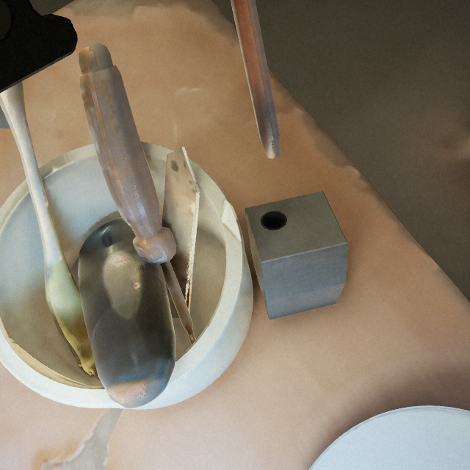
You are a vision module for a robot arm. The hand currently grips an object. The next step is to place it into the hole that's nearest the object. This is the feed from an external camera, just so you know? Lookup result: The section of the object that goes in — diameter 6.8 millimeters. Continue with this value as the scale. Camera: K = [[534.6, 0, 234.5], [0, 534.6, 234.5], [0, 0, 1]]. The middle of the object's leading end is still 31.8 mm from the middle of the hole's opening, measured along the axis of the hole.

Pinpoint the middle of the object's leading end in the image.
(273, 154)
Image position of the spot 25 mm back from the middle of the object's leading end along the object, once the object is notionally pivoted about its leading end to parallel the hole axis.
(268, 91)
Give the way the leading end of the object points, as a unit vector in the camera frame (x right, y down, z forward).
[0.21, 0.75, 0.63]
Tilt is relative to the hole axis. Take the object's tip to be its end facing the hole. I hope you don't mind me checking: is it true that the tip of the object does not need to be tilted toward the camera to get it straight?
Yes
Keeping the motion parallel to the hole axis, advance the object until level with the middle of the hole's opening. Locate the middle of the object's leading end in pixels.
(278, 218)
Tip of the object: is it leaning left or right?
Right.
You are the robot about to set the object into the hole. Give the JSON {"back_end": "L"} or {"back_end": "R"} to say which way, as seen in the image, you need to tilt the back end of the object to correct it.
{"back_end": "R"}
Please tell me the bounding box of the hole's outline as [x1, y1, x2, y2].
[262, 212, 284, 228]
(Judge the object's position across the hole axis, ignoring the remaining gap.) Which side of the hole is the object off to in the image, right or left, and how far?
Right, 1.9 mm
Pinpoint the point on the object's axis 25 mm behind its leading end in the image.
(260, 87)
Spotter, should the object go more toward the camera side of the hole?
Yes
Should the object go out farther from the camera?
No
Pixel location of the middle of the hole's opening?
(273, 220)
